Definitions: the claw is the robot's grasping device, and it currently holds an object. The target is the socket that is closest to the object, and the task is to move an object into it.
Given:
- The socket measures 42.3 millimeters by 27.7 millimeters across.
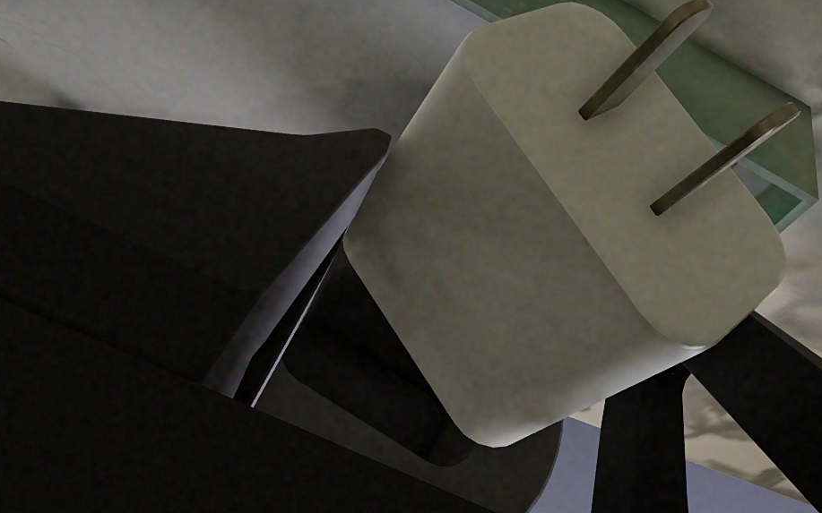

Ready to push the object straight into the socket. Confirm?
No. Swing the object's rear end 2° toward the top of the picture, pivoting on its leading end. Roll it 27° anticlockwise, as seen from its rear end. Shift the object 2.2 mm to the right and 4.9 mm toward the top of the picture. Then slide it straight in.
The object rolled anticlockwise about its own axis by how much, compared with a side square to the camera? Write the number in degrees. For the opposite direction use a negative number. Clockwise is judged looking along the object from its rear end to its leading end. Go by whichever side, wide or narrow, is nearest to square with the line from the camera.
-9
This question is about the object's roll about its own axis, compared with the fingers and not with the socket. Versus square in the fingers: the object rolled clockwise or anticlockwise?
Clockwise
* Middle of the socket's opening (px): [396, 362]
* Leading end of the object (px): [464, 303]
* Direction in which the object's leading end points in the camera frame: [-0.42, 0.46, 0.79]
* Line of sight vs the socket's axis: 29°
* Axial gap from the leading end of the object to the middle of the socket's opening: 36.7 mm
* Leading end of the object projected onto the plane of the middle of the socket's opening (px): [384, 384]
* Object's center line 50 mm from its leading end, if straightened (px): [671, 94]
